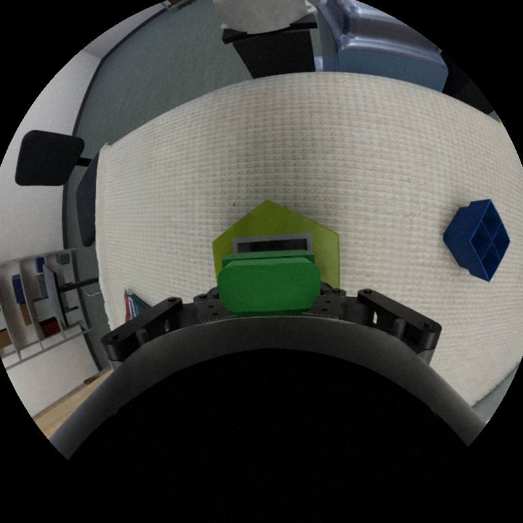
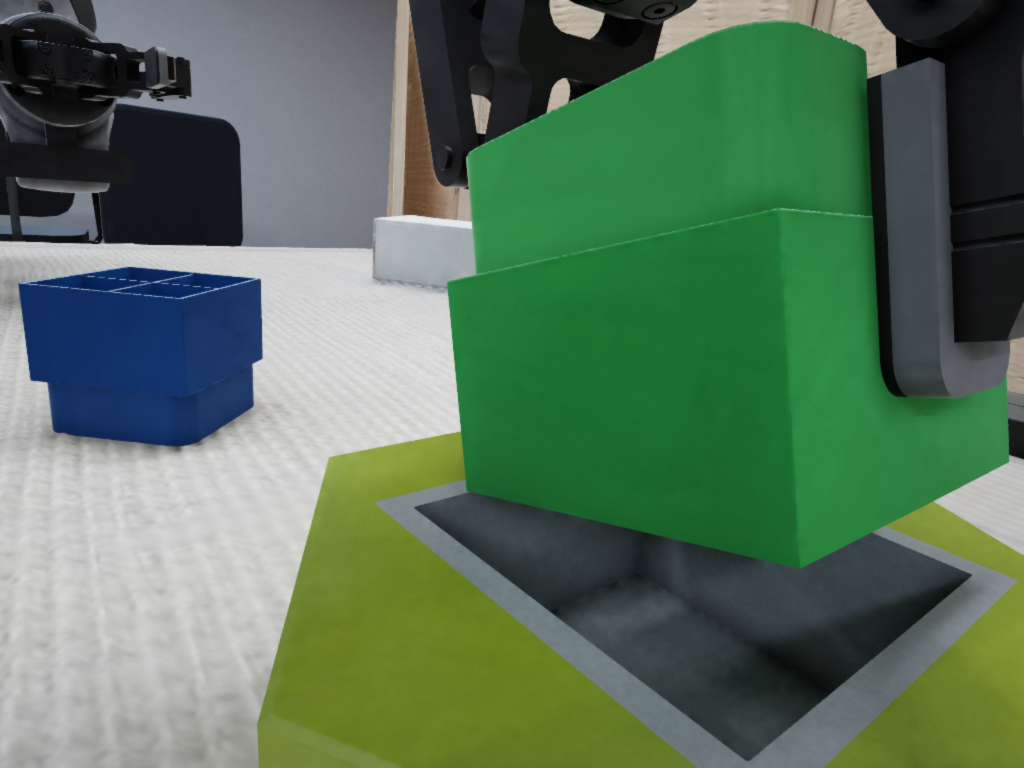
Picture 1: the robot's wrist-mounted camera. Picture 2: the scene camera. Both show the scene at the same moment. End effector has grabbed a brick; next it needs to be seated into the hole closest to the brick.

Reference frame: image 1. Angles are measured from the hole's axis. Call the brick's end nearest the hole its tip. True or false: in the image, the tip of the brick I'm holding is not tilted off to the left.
False
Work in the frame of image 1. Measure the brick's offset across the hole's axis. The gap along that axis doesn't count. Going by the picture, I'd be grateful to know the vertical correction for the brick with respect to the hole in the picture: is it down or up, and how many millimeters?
Up, 7 mm
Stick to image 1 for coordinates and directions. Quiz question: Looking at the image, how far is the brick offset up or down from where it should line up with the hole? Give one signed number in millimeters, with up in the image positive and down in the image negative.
-7 mm
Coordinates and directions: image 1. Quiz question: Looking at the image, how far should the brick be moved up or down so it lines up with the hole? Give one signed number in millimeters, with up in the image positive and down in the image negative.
+7 mm
